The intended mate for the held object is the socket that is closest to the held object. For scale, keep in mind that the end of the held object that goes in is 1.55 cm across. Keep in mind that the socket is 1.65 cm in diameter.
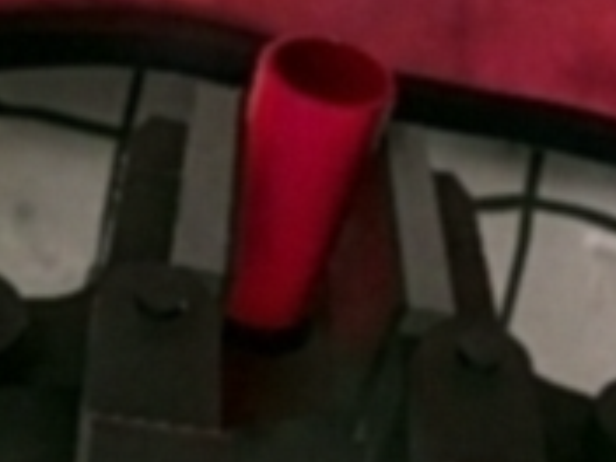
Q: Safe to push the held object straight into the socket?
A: Not yet. Swing the held object's tail end 7 degrees away from the viewer, pivoting on its leading end. Then slide it straight in.
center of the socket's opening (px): [253, 316]
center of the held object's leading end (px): [258, 296]
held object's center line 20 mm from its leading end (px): [295, 181]
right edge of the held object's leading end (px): [309, 312]
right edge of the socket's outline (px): [313, 335]
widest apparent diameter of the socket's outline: 124 px
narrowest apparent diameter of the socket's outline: 69 px
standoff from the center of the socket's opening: 3 mm
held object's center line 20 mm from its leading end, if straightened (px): [300, 171]
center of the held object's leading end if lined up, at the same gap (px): [259, 298]
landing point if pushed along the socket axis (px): [252, 314]
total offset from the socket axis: 0 mm
